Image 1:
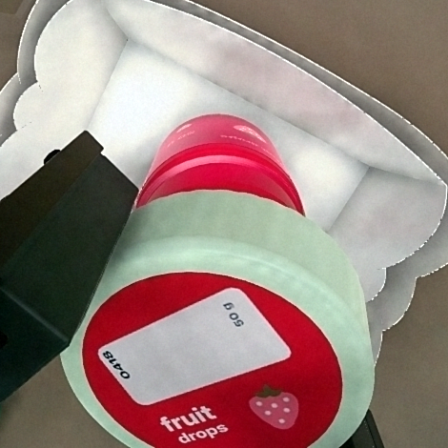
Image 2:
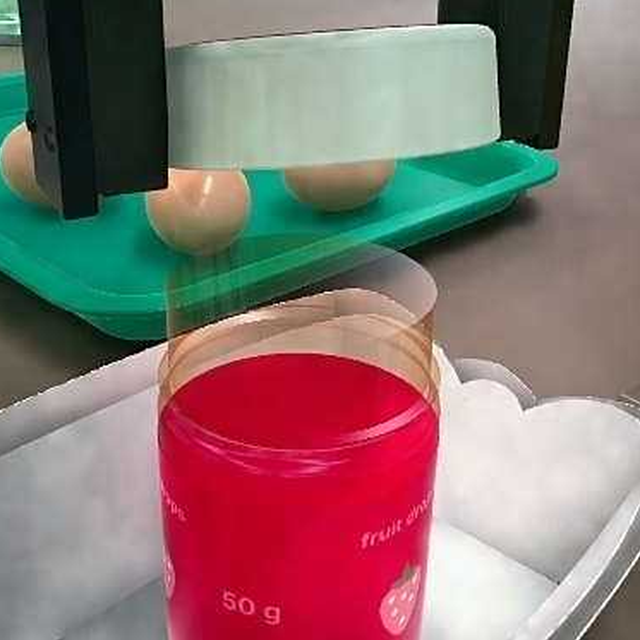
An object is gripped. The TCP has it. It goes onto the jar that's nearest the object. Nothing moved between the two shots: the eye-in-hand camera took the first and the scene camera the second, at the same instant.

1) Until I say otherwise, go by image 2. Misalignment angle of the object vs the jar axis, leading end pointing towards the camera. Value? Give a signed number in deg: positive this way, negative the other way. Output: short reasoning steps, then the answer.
If it were straight, the object would be seen about 73° from end-on
It's seen about 85° from end-on
Its tail end leans 85 - 73 = 12° away from the camera, so its leading end points towards the camera
Answer: 12
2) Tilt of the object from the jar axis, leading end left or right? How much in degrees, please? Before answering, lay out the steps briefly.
Leading end at x=329, y=149
10 mm back along its center line: x=324, y=87
If it were straight, that would be at x=331, y=88
The difference has a component of 6.0 px left
At about 6.23 px/mm, that's 6.0 / 6.23 = 1.0 mm
Its tail end leans asin(1.0 / 10) = 6° that way, so its leading end points right
Answer: Right, 6°
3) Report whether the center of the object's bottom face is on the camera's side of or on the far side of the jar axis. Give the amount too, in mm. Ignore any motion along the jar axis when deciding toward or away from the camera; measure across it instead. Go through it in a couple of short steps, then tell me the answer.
Image 2: leading end at x=329, y=149, jar at x=301, y=282
Image 1: leading end at x=223, y=309, jar at x=220, y=270
Let g be the gap along the axis, d the offset away from image 2's camera, and s the offset to the right in image 2
s ≈ 4.3 mm
In image 2 it looks 21.9 mm out along the axis: 0.91 g + 0.42 d - 0.01 s = 21.9
In image 1 it looks 0.1 mm across the axis (right is positive): -0.98 d - 0.21 s = 0.1
Solving: g = 24.6 mm, d = -1.0 mm
Answer: Camera's side, 1.0 mm
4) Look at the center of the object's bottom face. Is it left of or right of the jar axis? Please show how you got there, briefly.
Leading end at x=329, y=149, jar at x=301, y=282
Gap along the axis ≈ 24.6 mm
Pushed straight on, it lands at x=326, y=285
Its miss has a component of 24.6 px right
Scale that way ≈ 5.72 px/mm
Offset = 24.6 / 5.72 = 4.3 mm
Answer: Right
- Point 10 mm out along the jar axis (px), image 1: x=222, y=291
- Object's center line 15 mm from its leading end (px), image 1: x=210, y=367
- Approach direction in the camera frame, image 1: [-0.03, -0.30, 0.95]
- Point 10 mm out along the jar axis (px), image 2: x=302, y=229
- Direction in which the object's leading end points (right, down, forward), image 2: [0.07, 0.97, 0.21]
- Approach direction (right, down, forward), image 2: [-0.03, 0.91, 0.41]
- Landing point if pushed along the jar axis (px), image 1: x=220, y=254
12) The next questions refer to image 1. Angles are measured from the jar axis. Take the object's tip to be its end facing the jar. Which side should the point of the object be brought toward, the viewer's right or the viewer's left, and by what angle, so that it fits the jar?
The viewer's left, 11°
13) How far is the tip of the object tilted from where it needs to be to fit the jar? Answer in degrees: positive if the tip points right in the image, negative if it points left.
+11°
